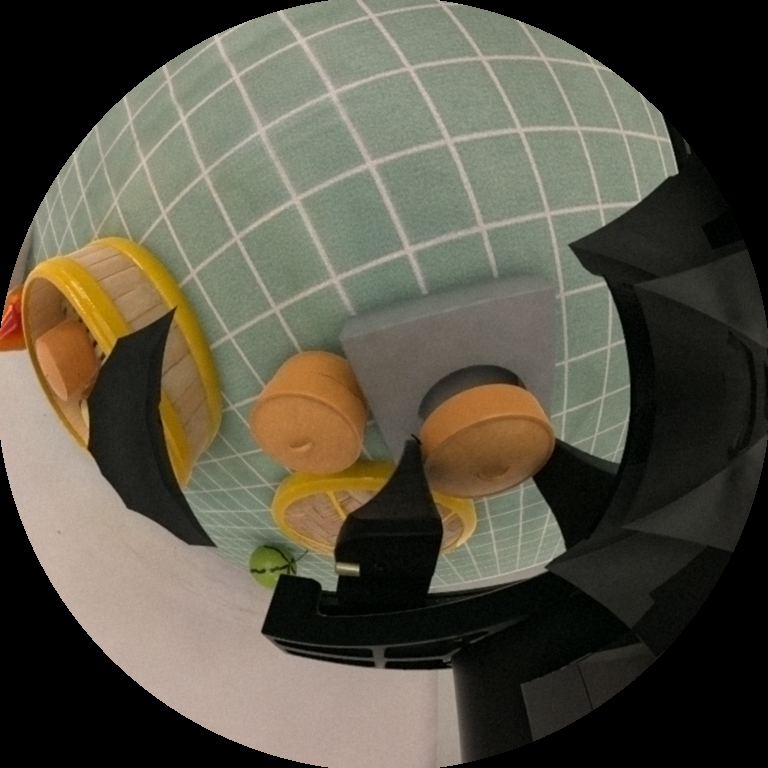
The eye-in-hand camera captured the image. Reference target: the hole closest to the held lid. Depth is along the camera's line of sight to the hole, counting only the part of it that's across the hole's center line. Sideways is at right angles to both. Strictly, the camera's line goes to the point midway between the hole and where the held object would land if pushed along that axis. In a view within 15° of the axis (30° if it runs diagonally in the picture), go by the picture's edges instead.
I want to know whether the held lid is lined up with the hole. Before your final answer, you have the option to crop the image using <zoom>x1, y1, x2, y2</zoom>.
<zoom>340, 270, 580, 510</zoom>
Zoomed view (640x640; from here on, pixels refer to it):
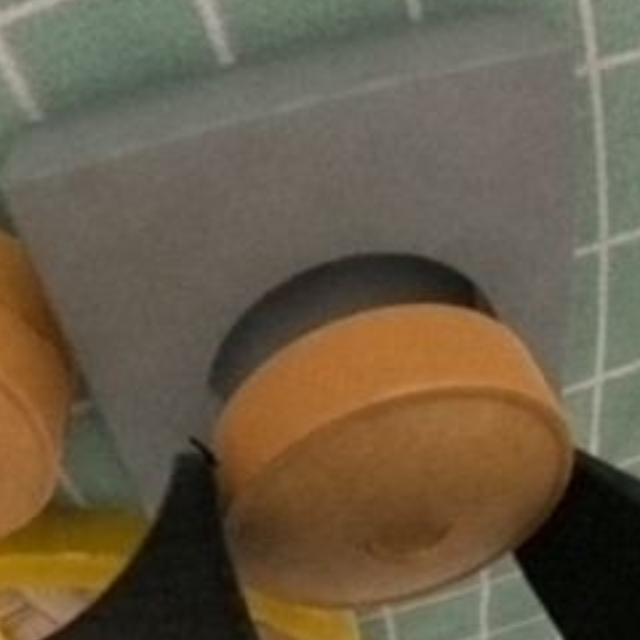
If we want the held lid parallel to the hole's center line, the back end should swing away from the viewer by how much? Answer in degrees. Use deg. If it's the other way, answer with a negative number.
-3
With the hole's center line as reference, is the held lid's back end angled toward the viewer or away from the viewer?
away
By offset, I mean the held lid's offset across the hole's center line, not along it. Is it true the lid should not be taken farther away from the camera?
No
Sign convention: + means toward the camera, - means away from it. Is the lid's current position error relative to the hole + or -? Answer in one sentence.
The error is +.
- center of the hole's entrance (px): (359, 386)
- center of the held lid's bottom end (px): (380, 440)
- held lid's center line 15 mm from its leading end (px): (400, 506)
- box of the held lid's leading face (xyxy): [211, 303, 535, 537]
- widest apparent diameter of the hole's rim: 304 px
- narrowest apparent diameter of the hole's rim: 223 px
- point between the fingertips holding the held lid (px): (371, 485)
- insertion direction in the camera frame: [0.04, -0.57, 0.82]
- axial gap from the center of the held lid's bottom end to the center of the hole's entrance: 19.1 mm
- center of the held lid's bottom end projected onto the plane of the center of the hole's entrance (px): (357, 372)
